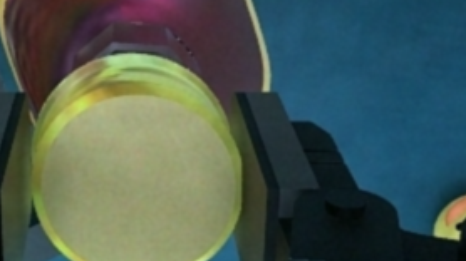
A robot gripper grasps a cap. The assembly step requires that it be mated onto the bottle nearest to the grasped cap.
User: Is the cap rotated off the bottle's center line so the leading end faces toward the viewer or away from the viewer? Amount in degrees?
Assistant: away, 5 degrees

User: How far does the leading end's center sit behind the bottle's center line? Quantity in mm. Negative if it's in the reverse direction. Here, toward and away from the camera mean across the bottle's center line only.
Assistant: -0.6

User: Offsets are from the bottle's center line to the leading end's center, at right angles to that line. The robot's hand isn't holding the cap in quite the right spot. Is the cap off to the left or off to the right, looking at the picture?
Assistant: It's off to the left.

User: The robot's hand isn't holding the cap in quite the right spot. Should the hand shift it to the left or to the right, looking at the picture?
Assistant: It should shift it to the right.
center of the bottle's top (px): (135, 109)
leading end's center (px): (132, 148)
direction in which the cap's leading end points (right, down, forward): [-0.03, -0.15, 0.99]
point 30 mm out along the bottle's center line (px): (138, 162)
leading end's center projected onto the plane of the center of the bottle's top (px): (130, 106)
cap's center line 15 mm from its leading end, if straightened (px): (133, 180)
